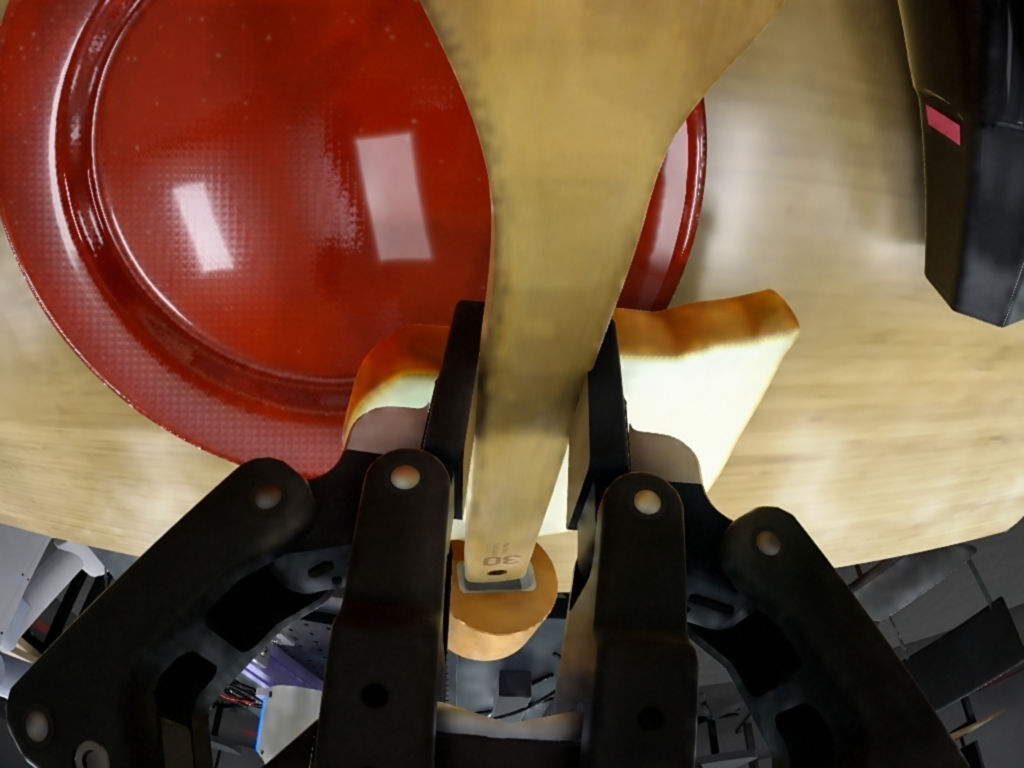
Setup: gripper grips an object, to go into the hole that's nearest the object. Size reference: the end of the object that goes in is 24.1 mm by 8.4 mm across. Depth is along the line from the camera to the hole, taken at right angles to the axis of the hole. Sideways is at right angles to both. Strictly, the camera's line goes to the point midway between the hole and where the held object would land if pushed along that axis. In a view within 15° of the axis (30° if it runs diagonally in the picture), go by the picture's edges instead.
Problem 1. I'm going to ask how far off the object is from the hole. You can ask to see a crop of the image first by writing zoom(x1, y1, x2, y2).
zoom(420, 410, 650, 640)
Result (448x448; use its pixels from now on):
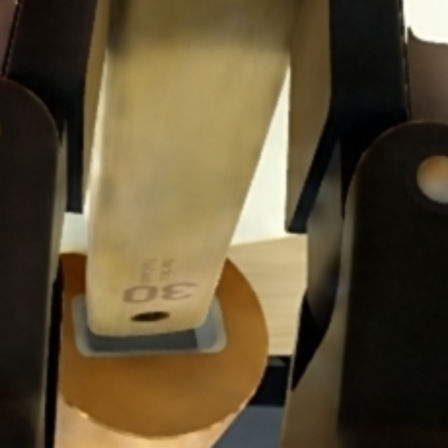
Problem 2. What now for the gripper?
Swing the object's back end 5 degrees right and 15 degrees to the far side, pivoting on its leading end. Then guide it straight in.
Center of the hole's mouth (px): (149, 323)
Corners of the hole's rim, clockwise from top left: (79, 297), (208, 294), (219, 348), (86, 352)
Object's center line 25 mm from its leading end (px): (151, 282)
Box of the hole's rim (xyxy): [79, 294, 219, 352]
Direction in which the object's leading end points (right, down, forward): [-0.08, 0.60, 0.80]
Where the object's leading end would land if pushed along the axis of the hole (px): (143, 322)
